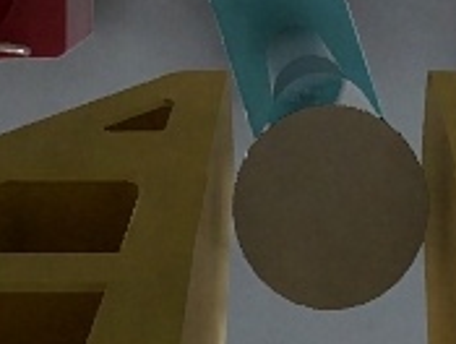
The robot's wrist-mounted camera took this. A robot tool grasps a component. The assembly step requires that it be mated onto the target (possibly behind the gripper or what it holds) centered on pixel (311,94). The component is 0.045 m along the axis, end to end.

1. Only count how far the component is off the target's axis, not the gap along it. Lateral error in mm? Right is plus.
1.0 mm
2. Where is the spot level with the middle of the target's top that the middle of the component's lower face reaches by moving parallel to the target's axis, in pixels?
(319, 121)
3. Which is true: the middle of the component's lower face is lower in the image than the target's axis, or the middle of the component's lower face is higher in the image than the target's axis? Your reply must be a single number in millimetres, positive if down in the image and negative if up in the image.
3.3
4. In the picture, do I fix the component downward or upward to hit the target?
Fix it upward in the picture.
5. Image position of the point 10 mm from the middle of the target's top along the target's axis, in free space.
(317, 108)
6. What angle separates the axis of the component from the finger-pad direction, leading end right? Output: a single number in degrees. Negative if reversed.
0
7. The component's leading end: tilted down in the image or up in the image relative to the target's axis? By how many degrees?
down, 4°
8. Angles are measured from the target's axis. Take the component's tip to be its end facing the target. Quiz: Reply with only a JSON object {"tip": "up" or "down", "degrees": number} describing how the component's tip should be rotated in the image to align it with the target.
{"tip": "up", "degrees": 4}
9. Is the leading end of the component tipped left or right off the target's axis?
right
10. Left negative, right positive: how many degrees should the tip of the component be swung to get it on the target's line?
-3°
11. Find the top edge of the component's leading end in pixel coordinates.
(321, 72)
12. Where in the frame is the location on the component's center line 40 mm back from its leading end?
(329, 193)
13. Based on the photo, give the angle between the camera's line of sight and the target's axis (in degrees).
10°
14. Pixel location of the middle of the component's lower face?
(321, 126)
